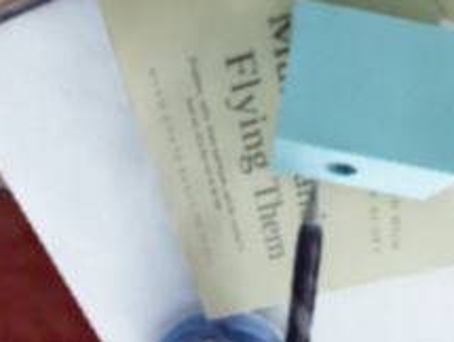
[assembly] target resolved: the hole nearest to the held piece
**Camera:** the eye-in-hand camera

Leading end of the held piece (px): [316, 177]
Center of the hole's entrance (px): [339, 169]
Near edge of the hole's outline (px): [341, 163]
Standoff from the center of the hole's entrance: 3.0 mm
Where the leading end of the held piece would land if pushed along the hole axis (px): [318, 169]
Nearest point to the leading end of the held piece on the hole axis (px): [338, 178]
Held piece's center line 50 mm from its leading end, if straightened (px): [287, 320]
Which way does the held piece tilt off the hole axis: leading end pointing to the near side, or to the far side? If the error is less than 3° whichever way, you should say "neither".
Near side
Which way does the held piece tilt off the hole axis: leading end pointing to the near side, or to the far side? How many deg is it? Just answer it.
Near side, 14°
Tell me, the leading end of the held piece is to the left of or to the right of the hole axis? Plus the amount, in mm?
Left, 7.2 mm
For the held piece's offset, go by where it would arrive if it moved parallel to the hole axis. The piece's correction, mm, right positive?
7.2 mm
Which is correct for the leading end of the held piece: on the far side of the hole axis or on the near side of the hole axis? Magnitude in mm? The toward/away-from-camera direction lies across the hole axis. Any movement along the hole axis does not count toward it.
Far side, 3.2 mm
